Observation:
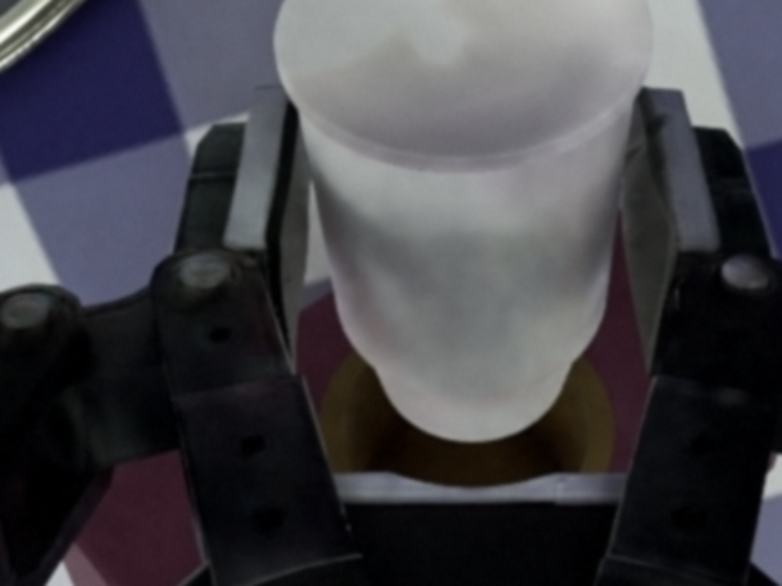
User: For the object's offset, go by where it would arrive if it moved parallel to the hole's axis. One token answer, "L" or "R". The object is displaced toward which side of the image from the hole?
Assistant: R
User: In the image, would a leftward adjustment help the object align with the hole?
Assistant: Yes
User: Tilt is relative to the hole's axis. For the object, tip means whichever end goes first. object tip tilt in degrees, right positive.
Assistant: 2
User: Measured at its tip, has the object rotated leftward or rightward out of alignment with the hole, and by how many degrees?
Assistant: Rightward, 2°
